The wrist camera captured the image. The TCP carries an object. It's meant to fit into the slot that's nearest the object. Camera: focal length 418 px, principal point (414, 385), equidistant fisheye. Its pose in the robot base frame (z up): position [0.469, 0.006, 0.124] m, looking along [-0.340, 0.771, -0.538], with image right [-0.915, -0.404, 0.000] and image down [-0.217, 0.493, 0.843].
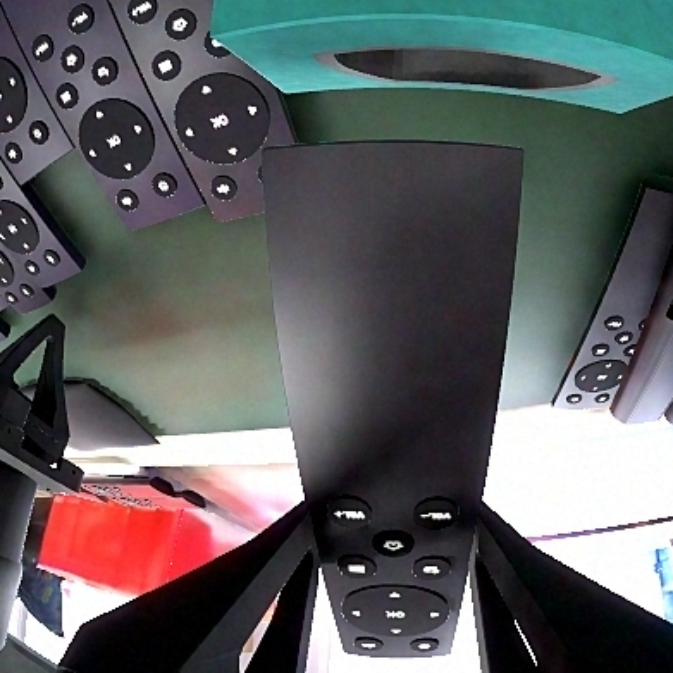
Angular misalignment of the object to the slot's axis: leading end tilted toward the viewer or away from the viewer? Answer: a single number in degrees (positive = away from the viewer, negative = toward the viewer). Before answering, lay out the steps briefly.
Leading end at (393, 142)
50 mm back along its center line: (392, 393)
If it were straight, that would be at (391, 404)
The difference has a component of 10.4 px away from the viewer
At about 2.19 px/mm, that's 10.4 / 2.19 = 4.7 mm
Its back end leans asin(4.7 / 50) = 5° that way, so its leading end points toward the viewer
Answer: -5

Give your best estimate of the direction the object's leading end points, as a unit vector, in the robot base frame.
[0.34, -0.82, -0.46]

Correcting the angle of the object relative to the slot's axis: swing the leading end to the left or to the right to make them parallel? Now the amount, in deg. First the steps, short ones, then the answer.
Leading end at (393, 142)
50 mm back along its center line: (392, 393)
If it were straight, that would be at (391, 404)
The difference has a component of 0.5 px to the left
At about 4.84 px/mm, that's 0.5 / 4.84 = 0.1 mm
Its back end leans asin(0.1 / 50) = 0° that way
Answer: 0°

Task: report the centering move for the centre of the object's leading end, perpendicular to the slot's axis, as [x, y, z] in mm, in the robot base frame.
[-12.9, -2.7, -3.7]

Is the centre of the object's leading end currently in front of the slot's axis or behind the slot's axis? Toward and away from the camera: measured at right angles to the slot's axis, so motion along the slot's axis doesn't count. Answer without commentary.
In front

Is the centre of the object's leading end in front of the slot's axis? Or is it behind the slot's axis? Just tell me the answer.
In front

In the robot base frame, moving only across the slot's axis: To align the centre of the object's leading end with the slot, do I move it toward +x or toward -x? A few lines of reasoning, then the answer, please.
Move to the right ≈ 12.7 mm, along [-0.91, -0.40, 0.04]
Move away from the viewer ≈ 5.0 mm, along [-0.25, 0.48, -0.84]
x: 12.7 × -0.91 + 5.0 × -0.25 = -12.8 mm
Answer: -x

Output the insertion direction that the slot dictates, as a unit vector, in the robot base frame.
[0.32, -0.78, -0.54]

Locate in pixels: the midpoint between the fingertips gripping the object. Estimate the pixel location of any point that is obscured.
(394, 515)

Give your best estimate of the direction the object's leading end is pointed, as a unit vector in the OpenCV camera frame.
[0.02, -0.87, -0.50]

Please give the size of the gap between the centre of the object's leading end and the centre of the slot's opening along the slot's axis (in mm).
16.0

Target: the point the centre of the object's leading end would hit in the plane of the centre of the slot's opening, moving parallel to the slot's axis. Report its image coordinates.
(395, 58)
